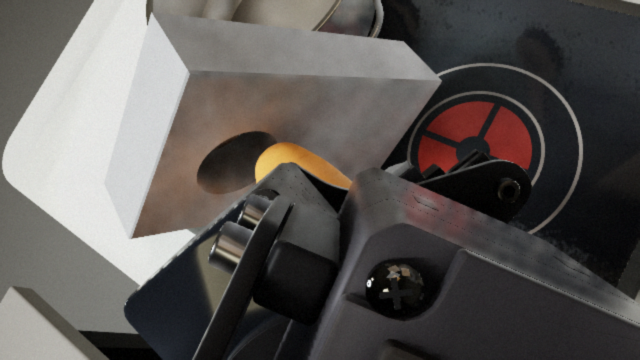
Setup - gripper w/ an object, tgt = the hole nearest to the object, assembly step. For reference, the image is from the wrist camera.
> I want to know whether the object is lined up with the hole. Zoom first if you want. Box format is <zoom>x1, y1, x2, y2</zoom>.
<zoom>130, 30, 330, 230</zoom>
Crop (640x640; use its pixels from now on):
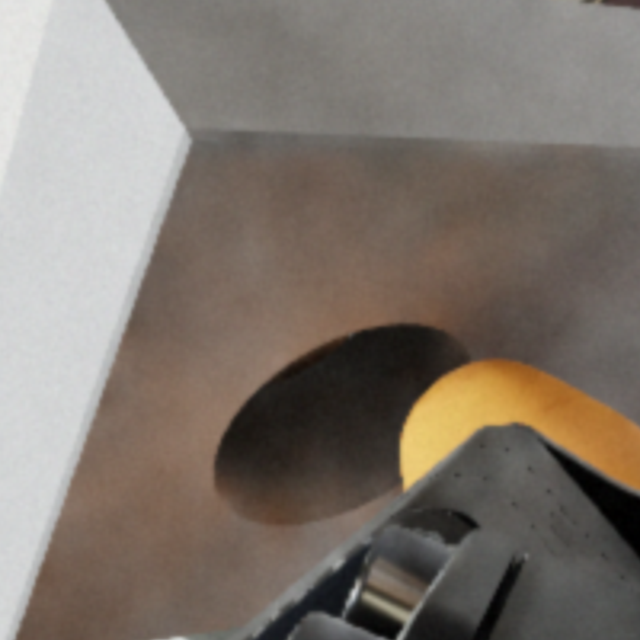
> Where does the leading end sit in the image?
x=442, y=383
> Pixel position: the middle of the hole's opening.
x=348, y=429
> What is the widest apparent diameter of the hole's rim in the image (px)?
287 px
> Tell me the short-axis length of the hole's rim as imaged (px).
160 px
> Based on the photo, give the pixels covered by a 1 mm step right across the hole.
9.3
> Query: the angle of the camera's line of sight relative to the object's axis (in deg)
74.9°
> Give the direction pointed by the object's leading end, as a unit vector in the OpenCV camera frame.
[-0.60, -0.79, 0.16]
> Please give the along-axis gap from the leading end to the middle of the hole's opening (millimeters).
3 mm
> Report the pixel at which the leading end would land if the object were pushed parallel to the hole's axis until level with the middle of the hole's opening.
x=429, y=363
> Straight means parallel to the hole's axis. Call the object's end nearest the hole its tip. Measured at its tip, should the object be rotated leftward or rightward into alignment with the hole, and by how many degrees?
Rightward, 3.9°
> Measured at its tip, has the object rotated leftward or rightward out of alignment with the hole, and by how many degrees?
Leftward, 3.9°
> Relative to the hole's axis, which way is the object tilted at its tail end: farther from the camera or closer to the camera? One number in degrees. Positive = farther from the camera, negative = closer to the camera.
18.3
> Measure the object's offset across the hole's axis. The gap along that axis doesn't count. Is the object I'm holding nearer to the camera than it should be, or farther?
It's nearer than it should be.
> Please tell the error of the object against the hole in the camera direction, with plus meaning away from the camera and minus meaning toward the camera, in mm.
-2 mm
